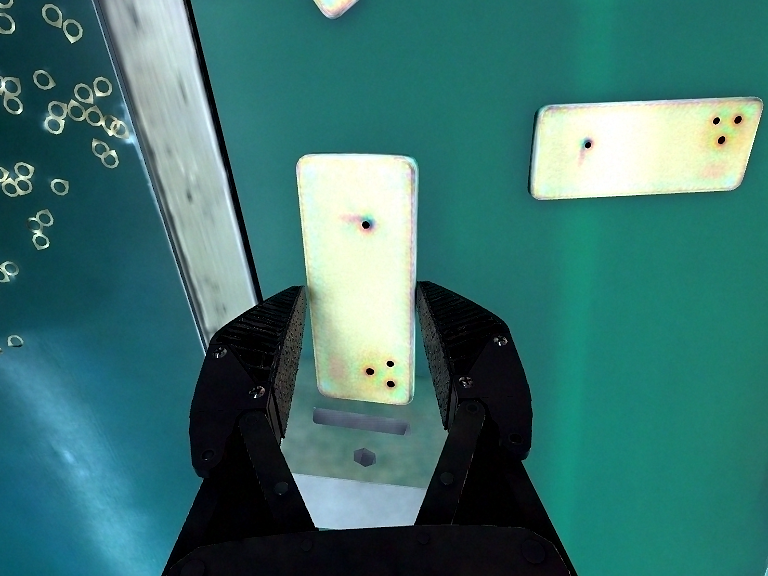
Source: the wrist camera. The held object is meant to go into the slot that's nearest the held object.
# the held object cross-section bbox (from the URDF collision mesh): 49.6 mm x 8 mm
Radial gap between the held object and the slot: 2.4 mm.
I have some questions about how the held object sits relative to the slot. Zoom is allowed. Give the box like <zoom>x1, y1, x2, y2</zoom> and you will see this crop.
<zoom>200, 50, 620, 470</zoom>
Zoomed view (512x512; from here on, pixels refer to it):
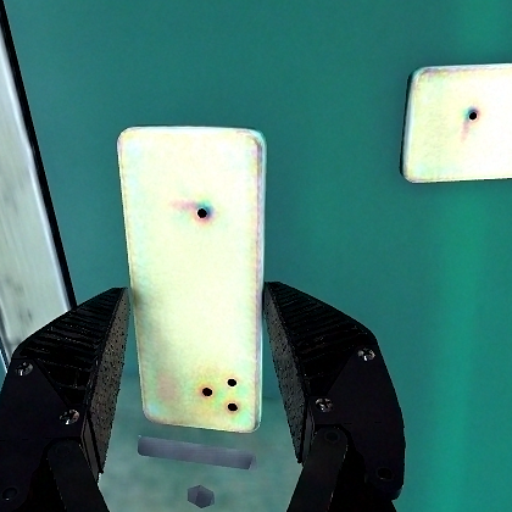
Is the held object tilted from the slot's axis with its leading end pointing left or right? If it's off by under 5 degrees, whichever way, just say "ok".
Right
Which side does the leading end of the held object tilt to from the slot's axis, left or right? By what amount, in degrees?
Right, 14 degrees
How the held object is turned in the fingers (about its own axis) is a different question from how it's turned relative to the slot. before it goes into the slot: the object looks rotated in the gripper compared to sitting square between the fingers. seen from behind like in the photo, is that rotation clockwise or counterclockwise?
clockwise
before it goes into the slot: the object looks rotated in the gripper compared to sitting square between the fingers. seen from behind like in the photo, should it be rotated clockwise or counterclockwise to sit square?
counterclockwise
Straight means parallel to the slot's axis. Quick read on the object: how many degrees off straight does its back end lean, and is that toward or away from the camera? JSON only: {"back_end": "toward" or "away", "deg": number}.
{"back_end": "toward", "deg": 5}
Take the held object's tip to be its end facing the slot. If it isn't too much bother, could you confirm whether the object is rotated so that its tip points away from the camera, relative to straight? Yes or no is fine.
Yes
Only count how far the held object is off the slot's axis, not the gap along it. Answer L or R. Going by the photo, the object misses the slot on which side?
L
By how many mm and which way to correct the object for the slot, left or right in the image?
2 mm right
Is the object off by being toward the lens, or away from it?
Toward the lens, 8 mm.
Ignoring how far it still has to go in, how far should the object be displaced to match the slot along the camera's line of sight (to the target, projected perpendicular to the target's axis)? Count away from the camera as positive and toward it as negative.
+8 mm
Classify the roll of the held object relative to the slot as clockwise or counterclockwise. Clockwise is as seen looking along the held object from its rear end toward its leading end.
Clockwise
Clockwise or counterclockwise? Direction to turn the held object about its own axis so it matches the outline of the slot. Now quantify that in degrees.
Counterclockwise, 15 degrees
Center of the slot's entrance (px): [198, 453]
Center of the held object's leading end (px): [202, 423]
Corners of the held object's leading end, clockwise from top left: [153, 412], [257, 423], [254, 435], [148, 423]
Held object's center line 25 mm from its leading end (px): [200, 374]
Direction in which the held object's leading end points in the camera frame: [0.02, 0.90, 0.44]
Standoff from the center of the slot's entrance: 21 mm
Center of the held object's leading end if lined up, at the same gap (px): [209, 414]
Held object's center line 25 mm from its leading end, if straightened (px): [216, 374]
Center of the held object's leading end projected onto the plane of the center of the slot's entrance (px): [191, 463]
